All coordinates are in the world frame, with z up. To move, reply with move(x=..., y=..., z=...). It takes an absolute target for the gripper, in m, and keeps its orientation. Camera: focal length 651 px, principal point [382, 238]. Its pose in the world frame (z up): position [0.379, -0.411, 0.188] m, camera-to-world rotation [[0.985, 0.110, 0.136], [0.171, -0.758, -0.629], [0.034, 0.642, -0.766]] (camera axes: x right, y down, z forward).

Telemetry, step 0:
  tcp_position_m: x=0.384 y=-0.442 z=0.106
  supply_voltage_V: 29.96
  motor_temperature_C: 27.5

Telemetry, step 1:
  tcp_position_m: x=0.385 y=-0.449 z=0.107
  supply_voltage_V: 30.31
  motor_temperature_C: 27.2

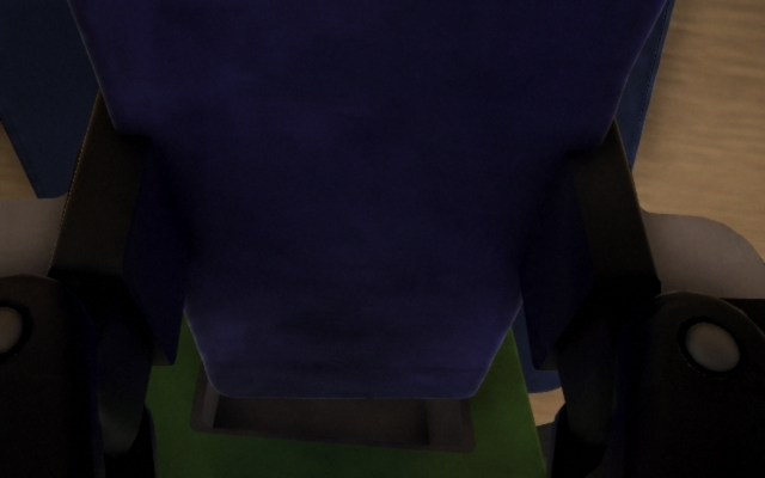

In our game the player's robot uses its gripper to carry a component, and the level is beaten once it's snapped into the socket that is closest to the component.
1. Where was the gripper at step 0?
x=0.384 y=-0.442 z=0.106
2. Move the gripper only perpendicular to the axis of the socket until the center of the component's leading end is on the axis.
move(x=0.385, y=-0.449, z=0.105)
